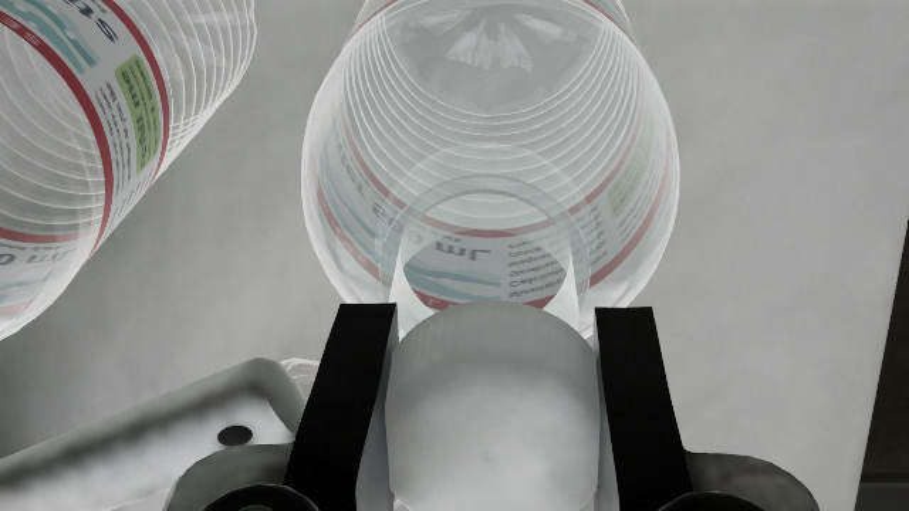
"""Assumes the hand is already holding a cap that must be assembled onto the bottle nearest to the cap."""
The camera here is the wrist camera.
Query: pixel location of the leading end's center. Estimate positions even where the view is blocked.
(493, 396)

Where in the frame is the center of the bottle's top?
(484, 276)

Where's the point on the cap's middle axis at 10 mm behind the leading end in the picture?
(492, 447)

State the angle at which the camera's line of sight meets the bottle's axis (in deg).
26.4

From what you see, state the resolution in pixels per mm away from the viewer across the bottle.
6.6

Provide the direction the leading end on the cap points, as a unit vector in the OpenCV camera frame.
[0.05, -0.46, 0.88]

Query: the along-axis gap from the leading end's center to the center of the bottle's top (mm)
16.8

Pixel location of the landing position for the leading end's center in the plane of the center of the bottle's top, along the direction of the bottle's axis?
(494, 330)

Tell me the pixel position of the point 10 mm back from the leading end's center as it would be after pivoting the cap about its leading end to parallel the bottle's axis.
(493, 444)

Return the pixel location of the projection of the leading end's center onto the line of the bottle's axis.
(482, 338)

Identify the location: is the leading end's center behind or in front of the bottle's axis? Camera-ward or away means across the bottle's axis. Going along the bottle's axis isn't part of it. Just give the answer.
behind

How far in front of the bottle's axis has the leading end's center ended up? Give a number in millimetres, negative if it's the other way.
-8.2

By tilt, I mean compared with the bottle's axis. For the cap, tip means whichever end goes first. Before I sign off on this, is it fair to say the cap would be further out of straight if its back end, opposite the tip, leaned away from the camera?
Yes

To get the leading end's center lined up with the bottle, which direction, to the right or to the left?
left

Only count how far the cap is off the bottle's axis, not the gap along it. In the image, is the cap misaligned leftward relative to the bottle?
No
